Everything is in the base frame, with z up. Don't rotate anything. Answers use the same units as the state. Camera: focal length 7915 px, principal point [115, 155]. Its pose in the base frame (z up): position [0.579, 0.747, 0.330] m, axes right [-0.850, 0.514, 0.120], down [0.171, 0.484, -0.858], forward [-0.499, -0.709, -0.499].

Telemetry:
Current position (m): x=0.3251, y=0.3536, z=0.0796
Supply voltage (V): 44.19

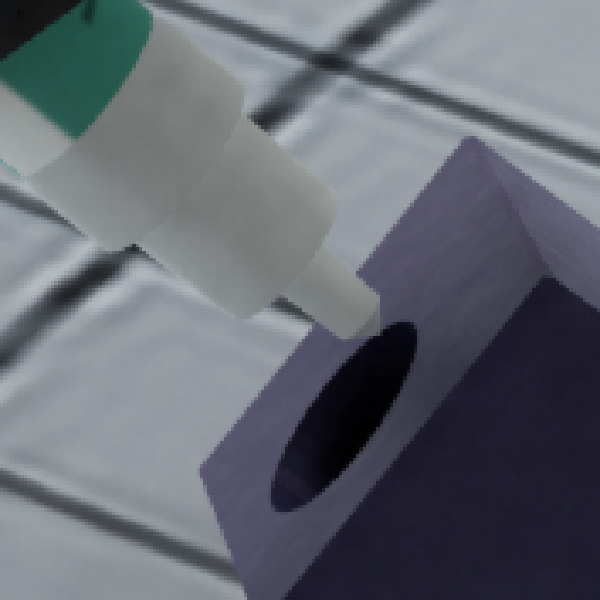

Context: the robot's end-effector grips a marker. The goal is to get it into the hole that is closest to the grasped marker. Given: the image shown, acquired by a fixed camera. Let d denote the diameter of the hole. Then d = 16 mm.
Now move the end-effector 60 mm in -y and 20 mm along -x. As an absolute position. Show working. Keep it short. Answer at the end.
Now at x=0.3251, y=0.3536, z=0.0796
Move by x=-0.0200, y=-0.0600, z=0.0000
x: 0.3251 - 0.0200 = 0.3051
y: 0.3536 - 0.0600 = 0.2936
z: 0.0796 + 0.0000 = 0.0796
Final answer: x=0.3051, y=0.2936, z=0.0796
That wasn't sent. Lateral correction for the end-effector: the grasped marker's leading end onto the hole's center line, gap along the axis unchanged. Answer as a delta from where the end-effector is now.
x=0.0029, y=-0.0021, z=-0.0059
